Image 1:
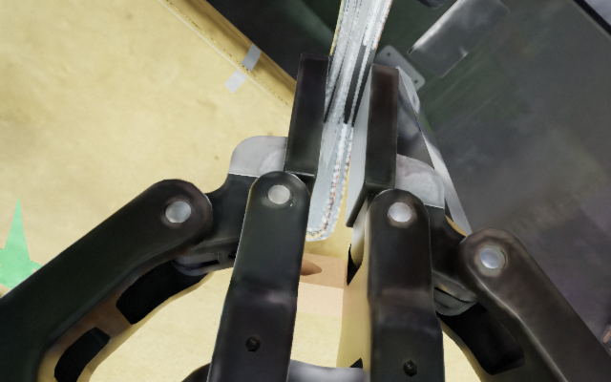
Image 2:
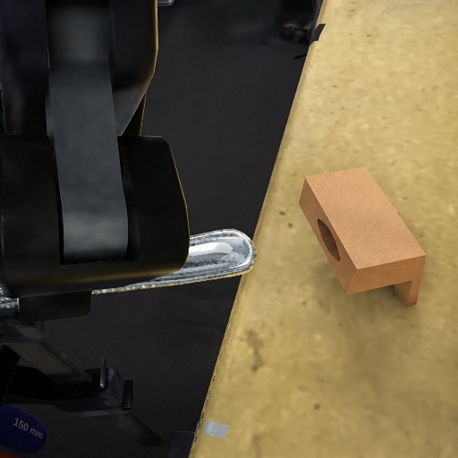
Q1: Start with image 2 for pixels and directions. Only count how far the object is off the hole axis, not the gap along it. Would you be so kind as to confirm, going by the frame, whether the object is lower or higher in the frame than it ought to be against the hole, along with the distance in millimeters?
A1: Higher, 2 mm
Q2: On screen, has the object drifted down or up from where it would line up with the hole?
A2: Up
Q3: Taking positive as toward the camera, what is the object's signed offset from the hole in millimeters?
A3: +7 mm
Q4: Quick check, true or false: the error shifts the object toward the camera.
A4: True
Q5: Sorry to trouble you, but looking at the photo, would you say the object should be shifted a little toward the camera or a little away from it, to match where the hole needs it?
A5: away
